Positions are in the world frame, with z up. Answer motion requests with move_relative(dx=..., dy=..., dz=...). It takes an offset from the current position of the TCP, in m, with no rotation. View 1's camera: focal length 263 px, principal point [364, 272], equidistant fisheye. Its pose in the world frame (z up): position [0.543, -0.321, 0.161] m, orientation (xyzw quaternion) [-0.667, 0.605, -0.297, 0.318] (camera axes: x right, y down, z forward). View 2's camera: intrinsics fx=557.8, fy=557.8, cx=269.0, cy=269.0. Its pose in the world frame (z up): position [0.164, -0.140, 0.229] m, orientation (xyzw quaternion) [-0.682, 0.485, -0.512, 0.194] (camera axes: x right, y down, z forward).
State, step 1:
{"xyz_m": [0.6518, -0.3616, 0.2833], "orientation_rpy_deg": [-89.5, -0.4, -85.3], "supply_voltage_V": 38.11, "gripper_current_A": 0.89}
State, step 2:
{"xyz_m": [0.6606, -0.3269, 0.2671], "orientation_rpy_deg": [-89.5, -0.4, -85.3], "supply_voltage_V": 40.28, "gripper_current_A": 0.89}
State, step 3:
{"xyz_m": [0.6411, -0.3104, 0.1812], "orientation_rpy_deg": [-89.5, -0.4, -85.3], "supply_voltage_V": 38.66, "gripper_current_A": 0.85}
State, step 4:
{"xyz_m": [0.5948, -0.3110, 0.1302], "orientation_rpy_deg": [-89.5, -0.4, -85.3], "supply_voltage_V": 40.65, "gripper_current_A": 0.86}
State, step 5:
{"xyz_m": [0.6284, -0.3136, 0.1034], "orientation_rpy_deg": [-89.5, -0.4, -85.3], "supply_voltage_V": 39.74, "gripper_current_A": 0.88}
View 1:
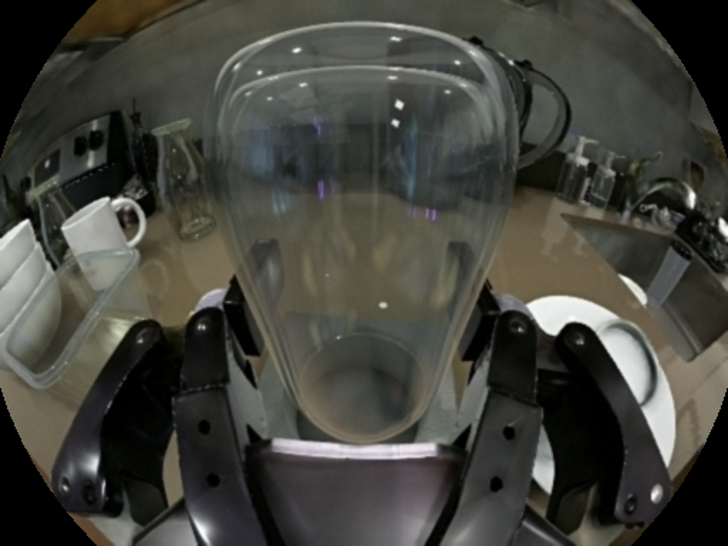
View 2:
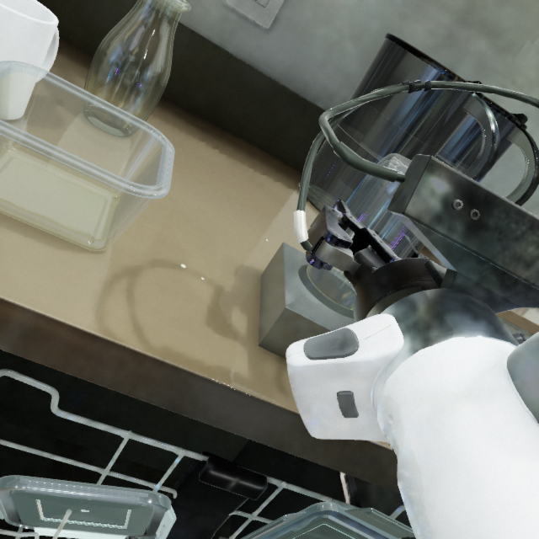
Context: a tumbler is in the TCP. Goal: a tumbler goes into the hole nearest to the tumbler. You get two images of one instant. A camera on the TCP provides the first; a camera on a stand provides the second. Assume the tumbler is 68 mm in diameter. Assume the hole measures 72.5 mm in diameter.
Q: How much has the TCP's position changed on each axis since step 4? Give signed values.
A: [0.0336, -0.0026, -0.0268]
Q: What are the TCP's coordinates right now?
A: [0.6284, -0.3136, 0.1034]
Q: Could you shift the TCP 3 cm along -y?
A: move_relative(dx=0.0000, dy=-0.0300, dz=0.0000)
